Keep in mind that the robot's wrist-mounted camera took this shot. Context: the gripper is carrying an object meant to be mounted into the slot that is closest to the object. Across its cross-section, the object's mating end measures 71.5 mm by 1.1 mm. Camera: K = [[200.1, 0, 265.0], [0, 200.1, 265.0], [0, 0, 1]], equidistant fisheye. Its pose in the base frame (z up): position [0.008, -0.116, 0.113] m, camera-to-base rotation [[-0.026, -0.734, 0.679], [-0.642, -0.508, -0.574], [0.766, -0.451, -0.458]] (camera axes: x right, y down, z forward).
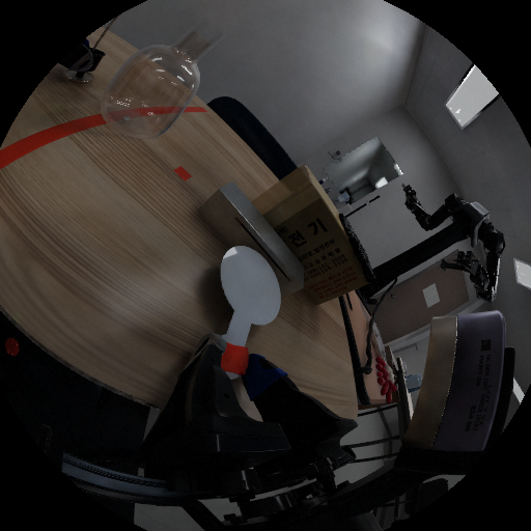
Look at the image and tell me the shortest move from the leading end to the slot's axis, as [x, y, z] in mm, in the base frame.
[0.7, 2.1, 2.6]
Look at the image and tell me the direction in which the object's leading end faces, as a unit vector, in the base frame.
[0.97, -0.21, 0.12]
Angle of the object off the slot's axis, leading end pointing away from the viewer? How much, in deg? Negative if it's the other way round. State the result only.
-8.8
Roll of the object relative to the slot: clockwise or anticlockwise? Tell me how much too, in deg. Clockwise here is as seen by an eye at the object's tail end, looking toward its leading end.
0.4° anticlockwise
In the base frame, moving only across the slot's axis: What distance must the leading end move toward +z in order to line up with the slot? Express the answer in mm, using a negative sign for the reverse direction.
2.6
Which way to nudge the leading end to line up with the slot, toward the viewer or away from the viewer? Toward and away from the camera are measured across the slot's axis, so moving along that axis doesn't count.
toward
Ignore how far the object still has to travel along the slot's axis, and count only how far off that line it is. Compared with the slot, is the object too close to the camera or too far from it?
Too far
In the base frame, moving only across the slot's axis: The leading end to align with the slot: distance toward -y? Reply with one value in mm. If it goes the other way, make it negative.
-2.1
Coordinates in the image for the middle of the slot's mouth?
(264, 251)
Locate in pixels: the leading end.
(262, 257)
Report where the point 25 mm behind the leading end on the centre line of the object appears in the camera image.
(257, 274)
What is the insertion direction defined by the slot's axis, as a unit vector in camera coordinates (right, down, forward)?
[0.17, -0.54, 0.82]
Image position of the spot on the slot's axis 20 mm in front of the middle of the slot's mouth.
(260, 261)
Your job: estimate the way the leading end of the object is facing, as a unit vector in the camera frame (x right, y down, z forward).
[0.20, -0.66, 0.73]
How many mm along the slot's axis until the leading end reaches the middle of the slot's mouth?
6.4 mm
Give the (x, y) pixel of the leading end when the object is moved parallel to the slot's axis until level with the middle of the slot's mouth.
(264, 254)
